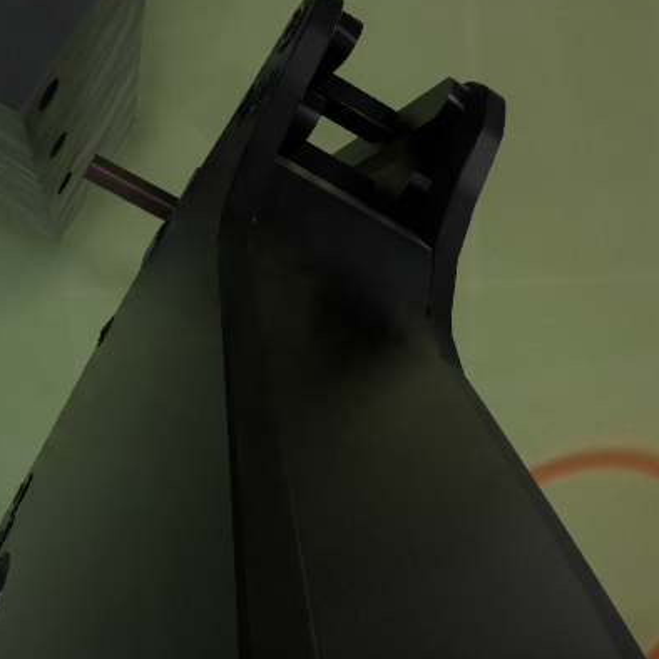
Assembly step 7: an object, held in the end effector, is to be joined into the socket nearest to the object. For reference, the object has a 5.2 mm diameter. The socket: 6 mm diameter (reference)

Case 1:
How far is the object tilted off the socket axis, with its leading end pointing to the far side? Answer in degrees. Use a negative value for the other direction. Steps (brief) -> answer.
If it were straight, the object would be seen about 80° from end-on
It's seen about 95° from end-on
Its rear end leans 95 - 80 = 15° to the far side, so its leading end points to the near side
Answer: -15

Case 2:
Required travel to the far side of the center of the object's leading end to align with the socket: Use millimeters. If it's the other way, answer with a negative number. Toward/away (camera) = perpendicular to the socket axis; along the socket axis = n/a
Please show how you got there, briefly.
Leading end at [88, 165], socket at [58, 145]
Gap along the axis ≈ 7.0 mm
Pushed straight in, it lands at [57, 147]
Its miss has a component of 0.1 px to the near side
Scale that way ≈ 1.09 px/mm
Offset = 0.1 / 1.09 = 0.1 mm
Answer: 0.1
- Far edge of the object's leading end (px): [87, 164]
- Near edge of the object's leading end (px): [89, 165]
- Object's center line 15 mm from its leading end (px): [157, 202]
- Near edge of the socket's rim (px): [55, 144]
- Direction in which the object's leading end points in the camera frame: [-0.87, -0.47, -0.17]
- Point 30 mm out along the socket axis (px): [195, 224]
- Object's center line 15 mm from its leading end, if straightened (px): [157, 204]
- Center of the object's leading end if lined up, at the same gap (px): [89, 163]
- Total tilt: 15°
